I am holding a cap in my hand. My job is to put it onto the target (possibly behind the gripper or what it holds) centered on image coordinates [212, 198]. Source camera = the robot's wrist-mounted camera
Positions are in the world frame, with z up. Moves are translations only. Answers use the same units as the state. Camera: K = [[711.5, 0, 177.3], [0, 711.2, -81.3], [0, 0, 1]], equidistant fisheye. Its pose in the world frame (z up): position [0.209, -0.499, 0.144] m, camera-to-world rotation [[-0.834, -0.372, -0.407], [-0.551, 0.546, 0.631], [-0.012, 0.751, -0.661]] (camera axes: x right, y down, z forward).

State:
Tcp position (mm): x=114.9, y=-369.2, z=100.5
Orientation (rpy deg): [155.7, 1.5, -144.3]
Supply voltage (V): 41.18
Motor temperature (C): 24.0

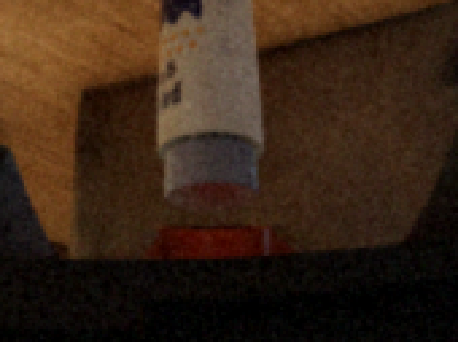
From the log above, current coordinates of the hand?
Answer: x=114.9, y=-369.2, z=100.5
